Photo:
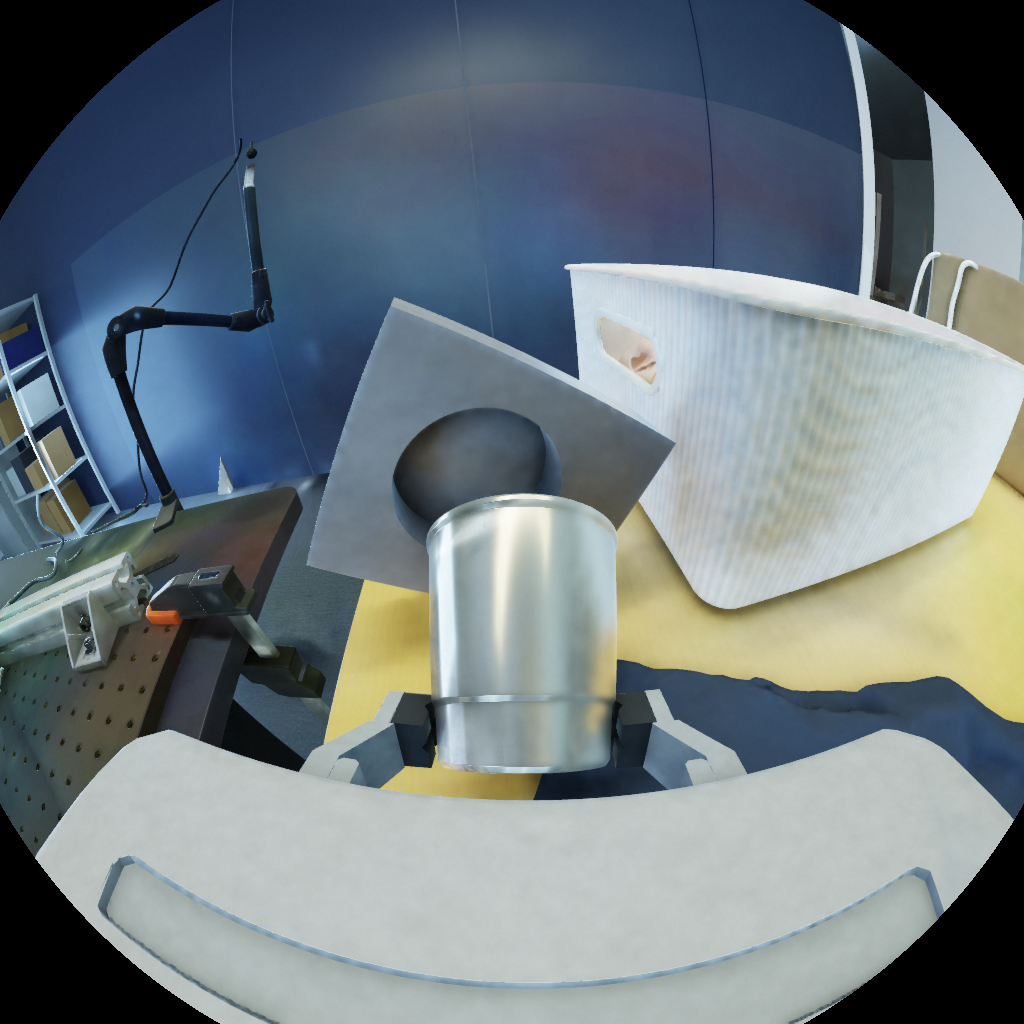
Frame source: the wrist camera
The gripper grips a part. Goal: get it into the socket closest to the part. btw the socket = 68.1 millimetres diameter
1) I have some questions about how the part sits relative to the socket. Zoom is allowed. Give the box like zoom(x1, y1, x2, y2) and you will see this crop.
zoom(300, 330, 850, 880)
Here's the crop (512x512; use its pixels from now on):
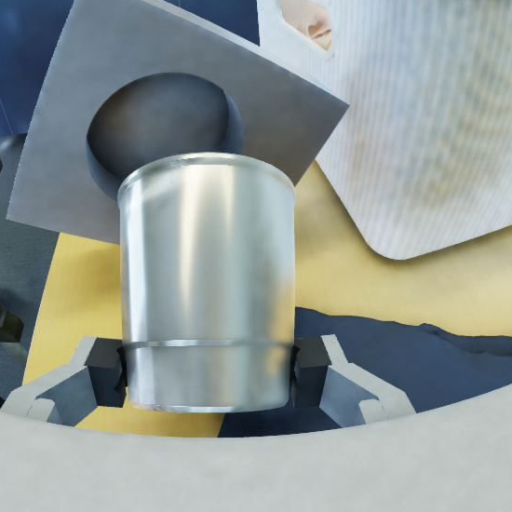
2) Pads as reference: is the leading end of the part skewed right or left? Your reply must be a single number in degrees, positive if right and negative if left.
-1
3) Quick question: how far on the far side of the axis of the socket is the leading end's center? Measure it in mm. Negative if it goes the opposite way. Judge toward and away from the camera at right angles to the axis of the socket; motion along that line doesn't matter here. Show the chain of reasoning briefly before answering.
Leading end at (206,202), socket at (166,149)
Gap along the axis ≈ 32.1 mm
Pushed straight in, it lands at (187,156)
Its miss has a component of 13.4 px away from the camera
Scale that way ≈ 1.96 px/mm
Offset = 13.4 / 1.96 = 6.8 mm
Answer: 6.8
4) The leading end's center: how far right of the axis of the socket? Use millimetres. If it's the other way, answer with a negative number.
7.0
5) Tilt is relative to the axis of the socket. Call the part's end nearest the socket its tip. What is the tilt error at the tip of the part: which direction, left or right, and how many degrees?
Right, 18°
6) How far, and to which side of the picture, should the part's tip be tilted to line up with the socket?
18° to the left
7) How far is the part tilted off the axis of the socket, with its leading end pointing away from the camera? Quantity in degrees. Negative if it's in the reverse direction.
-18
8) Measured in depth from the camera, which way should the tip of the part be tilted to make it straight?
Away from the camera
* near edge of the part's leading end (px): (178,153)
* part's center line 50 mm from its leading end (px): (208,342)
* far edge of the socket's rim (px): (189,205)
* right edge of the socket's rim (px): (242,121)
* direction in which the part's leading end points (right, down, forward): [0.00, -0.84, 0.55]
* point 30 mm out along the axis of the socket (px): (181,192)
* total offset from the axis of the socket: 9.8 mm
